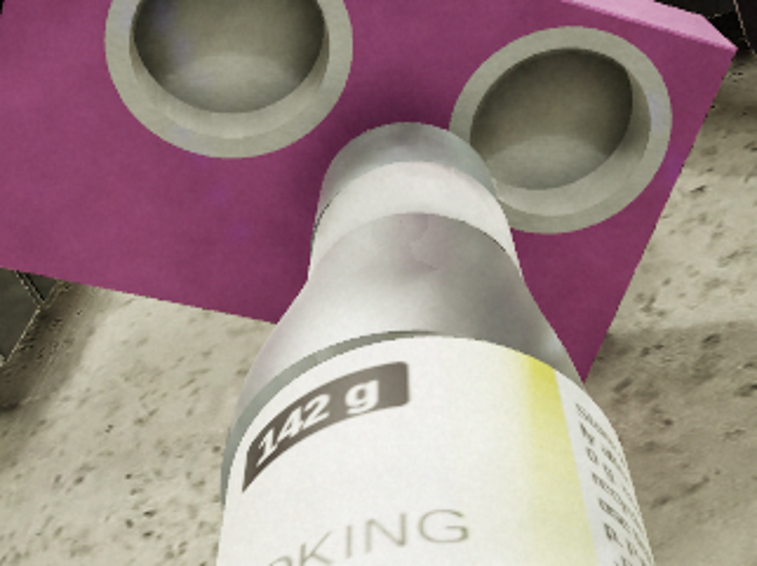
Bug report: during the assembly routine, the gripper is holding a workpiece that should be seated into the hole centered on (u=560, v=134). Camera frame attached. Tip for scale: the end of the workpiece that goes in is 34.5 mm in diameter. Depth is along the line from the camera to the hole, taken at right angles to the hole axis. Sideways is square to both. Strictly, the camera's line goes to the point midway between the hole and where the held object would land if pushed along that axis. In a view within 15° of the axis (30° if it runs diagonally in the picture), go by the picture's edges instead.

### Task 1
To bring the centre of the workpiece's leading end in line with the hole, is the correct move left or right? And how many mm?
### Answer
32 mm right

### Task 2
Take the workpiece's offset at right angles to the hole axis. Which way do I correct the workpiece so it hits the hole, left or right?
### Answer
right
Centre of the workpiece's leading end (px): [407, 198]
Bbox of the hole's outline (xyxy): [469, 47, 650, 215]
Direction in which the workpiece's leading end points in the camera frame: [-0.02, -0.48, 0.88]
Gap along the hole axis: 9 mm
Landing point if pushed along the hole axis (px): [400, 177]
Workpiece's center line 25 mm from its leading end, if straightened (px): [427, 260]
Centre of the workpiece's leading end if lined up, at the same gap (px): [572, 153]
